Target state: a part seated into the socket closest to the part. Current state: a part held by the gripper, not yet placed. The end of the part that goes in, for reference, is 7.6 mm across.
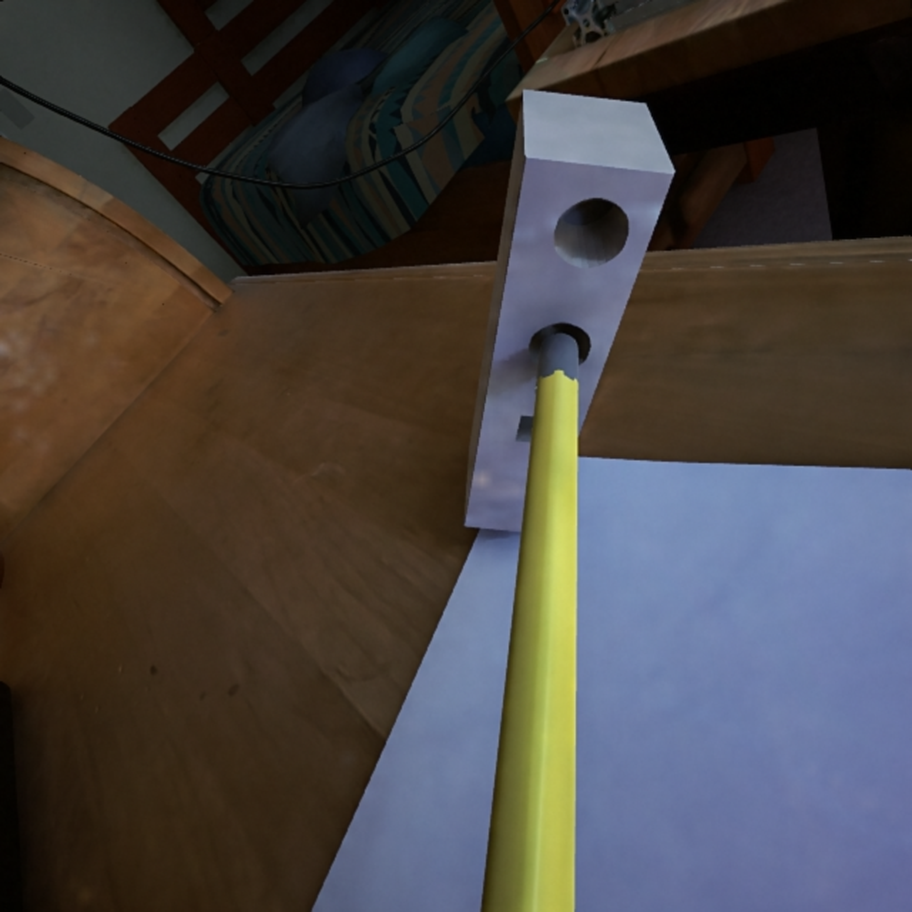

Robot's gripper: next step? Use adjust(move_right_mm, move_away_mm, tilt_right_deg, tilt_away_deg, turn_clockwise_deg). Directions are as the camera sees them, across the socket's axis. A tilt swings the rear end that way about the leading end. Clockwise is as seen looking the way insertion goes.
adjust(0.1, 0.5, 4, 10, 0)
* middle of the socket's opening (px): (559,348)
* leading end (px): (559,348)
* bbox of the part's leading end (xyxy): [540, 331, 578, 364]
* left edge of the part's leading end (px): (540,350)
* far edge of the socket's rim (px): (561,372)
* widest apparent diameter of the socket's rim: 63 px
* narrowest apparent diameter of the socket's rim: 48 px
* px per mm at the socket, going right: 5.2

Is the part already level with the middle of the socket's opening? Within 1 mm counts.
yes
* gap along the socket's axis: 0.6 mm
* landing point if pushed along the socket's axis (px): (558,346)
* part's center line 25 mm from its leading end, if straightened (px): (566,444)
